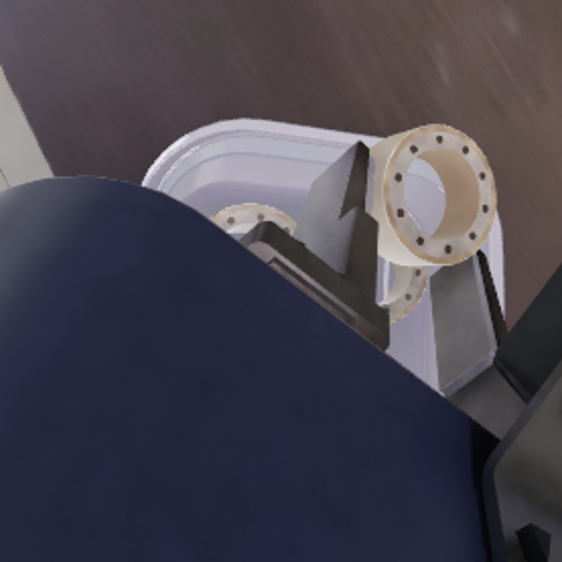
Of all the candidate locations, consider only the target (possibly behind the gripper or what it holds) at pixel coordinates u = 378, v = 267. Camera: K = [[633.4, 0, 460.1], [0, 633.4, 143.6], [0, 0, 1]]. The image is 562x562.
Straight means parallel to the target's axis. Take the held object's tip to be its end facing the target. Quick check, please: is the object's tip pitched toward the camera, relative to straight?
Yes
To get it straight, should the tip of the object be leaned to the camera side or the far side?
Lean it 7° to the far side.
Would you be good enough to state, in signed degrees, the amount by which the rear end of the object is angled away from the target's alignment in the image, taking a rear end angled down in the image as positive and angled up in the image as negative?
+9°
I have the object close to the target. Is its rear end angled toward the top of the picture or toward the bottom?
Bottom
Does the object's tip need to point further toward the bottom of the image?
Yes
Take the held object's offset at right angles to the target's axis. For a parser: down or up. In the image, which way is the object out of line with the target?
up
